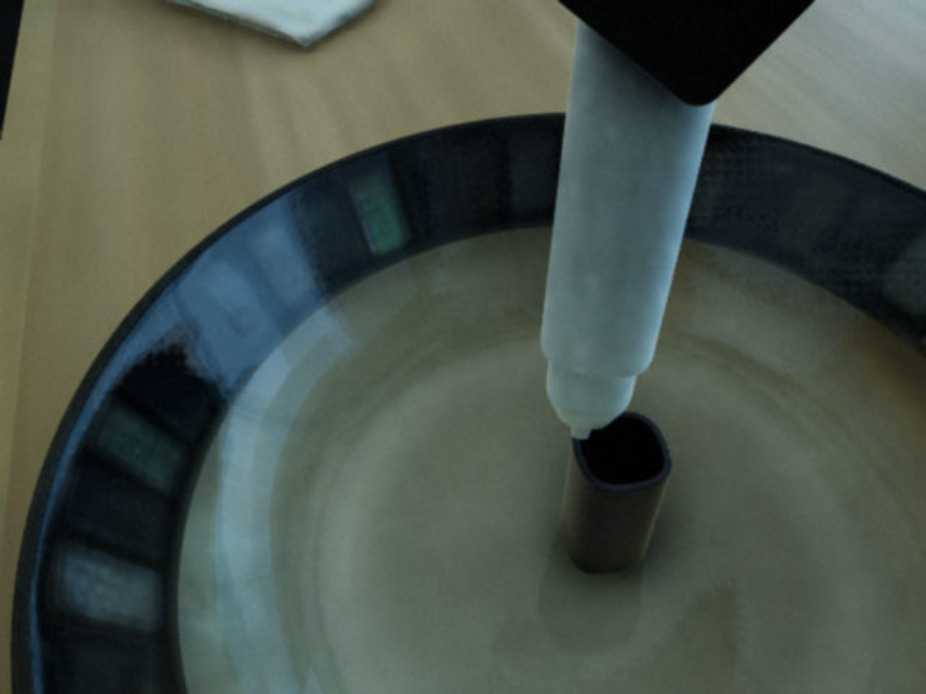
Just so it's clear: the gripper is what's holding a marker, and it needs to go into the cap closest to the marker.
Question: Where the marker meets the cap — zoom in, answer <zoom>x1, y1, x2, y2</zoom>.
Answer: <zoom>480, 280, 730, 530</zoom>
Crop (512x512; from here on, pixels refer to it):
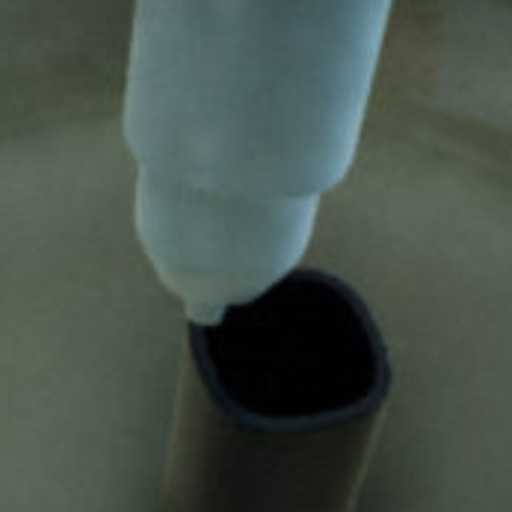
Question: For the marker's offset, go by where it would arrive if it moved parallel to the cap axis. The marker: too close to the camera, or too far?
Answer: Too close
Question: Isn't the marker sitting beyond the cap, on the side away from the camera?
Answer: No
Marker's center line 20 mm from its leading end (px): (231, 160)
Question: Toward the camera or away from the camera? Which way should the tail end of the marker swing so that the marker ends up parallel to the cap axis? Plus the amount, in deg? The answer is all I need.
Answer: 5 degrees toward
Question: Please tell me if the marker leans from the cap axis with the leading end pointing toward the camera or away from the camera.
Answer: Toward
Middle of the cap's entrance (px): (288, 346)
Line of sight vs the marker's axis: 40 degrees
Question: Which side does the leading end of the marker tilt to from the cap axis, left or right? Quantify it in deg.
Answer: 1 degree left
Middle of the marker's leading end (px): (203, 316)
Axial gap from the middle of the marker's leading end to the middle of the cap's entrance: 5.3 mm
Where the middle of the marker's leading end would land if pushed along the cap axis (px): (199, 348)
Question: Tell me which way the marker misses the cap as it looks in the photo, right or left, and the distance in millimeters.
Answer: Left, 8.0 millimeters
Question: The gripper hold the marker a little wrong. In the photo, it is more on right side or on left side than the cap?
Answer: Left side
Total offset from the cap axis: 8.3 mm
